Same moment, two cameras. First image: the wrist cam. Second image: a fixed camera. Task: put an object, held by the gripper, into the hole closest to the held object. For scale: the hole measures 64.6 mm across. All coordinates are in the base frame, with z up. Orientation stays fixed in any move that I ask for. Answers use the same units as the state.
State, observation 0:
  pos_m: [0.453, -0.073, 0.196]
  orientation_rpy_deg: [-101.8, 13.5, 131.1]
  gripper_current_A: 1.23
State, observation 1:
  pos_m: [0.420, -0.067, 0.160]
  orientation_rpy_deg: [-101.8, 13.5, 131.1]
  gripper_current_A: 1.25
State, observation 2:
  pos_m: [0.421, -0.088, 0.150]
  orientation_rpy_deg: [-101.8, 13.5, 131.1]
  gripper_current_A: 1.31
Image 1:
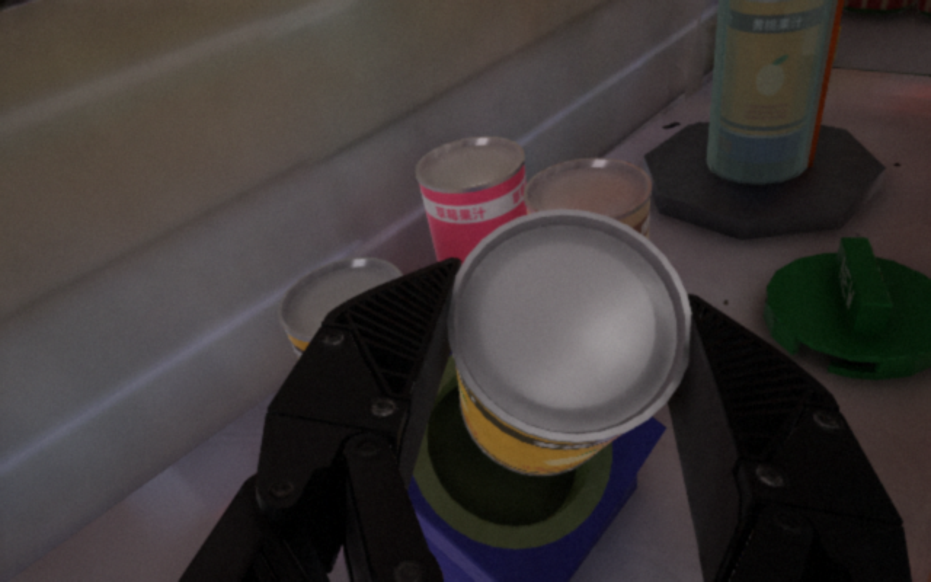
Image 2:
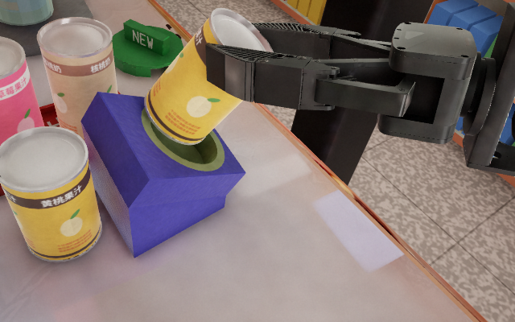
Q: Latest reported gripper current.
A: 1.31 A

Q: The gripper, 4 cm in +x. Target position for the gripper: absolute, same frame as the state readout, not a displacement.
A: [0.461, -0.088, 0.150]
